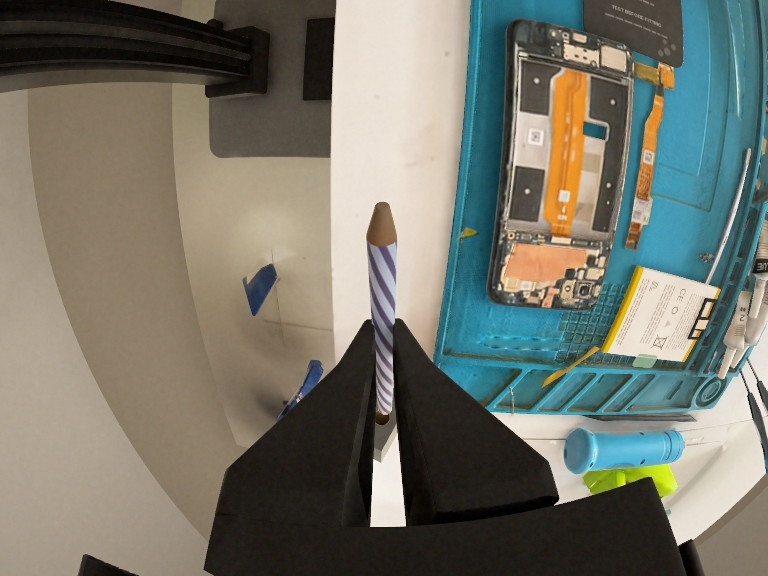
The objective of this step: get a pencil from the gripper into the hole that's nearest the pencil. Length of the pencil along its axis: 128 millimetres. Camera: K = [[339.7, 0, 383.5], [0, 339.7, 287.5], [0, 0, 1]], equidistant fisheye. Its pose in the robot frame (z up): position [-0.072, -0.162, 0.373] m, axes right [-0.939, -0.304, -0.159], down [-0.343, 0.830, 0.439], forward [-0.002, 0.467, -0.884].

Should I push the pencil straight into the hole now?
Not yet. Shift the pencil 2 mm to the left and 4 mm away from the viewer. Then guide it straight in.
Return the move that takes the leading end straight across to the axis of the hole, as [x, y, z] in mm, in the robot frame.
[2.6, -0.9, -3.1]
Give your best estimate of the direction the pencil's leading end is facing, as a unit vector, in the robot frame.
[-0.23, 0.89, -0.40]
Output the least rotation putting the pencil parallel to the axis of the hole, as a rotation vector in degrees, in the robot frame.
[-1, -1, -1]
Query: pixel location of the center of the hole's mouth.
[381, 417]
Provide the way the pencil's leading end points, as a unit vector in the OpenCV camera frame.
[0.01, 0.64, 0.77]
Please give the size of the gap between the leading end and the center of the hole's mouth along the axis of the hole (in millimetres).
30
